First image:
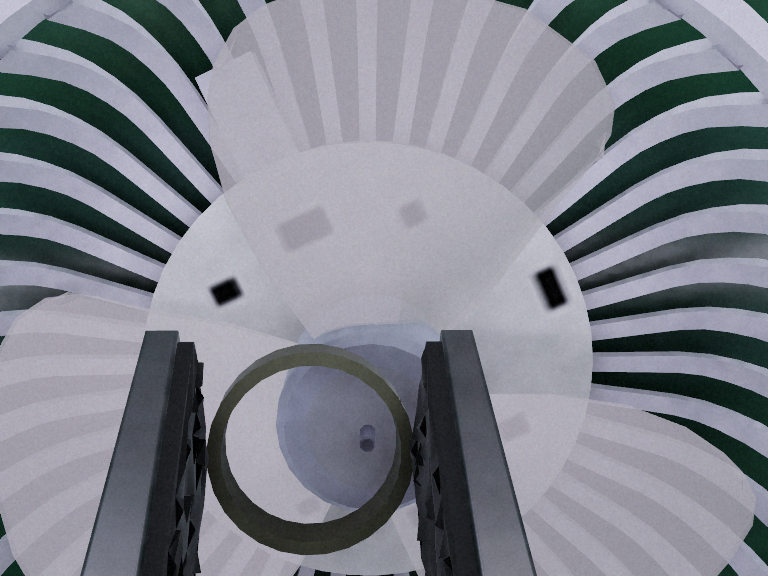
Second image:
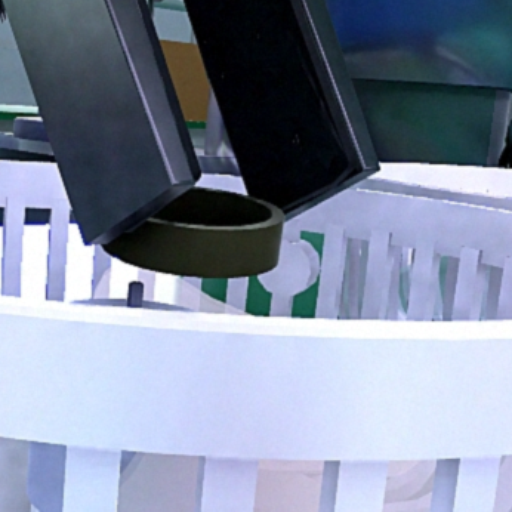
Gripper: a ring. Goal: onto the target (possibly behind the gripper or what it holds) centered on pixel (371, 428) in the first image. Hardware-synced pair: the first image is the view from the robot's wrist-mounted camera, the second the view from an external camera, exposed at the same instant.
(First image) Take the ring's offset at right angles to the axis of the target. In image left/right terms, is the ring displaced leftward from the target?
Yes
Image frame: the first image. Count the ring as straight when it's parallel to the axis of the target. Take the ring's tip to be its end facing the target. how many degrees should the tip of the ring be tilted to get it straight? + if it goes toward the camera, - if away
+6°
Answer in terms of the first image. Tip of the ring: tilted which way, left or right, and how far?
3° to the left
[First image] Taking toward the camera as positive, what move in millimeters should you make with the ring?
-1.3 mm
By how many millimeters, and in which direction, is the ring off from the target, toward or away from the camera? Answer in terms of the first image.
1.3 mm toward the camera
